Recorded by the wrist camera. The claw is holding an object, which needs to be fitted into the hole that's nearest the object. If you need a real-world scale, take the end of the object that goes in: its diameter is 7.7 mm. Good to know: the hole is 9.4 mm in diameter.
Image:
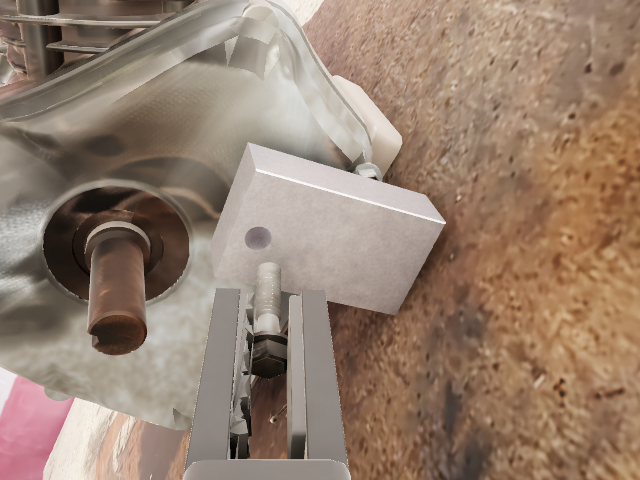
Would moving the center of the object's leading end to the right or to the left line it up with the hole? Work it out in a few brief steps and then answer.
Leading end at (269, 270), hole at (258, 238)
Gap along the axis ≈ 20.9 mm
Pushed straight in, it lands at (260, 237)
Its miss has a component of 2.6 px to the right
Scale that way ≈ 2.89 px/mm
Offset = 2.6 / 2.89 = 0.9 mm
=> left
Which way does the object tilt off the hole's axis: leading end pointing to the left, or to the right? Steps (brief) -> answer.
Leading end at (269, 270)
30 mm back along its center line: (267, 347)
If it were straight, that would be at (284, 329)
The difference has a component of 20.6 px to the left
At about 3.52 px/mm, that's 20.6 / 3.52 = 5.9 mm
Its rear end leans asin(5.9 / 30) = 11° that way, so its leading end points to the right
=> right
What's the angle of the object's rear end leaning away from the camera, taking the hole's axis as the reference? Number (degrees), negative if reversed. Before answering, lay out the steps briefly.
Leading end at (269, 270)
30 mm back along its center line: (267, 347)
If it were straight, that would be at (284, 329)
The difference has a component of 16.2 px further from the camera
At about 2.69 px/mm, that's 16.2 / 2.69 = 6.0 mm
Its rear end leans asin(6.0 / 30) = 12° that way, so its leading end points nearer to the camera
=> 12
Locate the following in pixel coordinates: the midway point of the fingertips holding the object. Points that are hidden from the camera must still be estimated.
(269, 330)
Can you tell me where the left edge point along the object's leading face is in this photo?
(257, 271)
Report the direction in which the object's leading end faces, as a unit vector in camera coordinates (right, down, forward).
[-0.04, -0.70, 0.71]
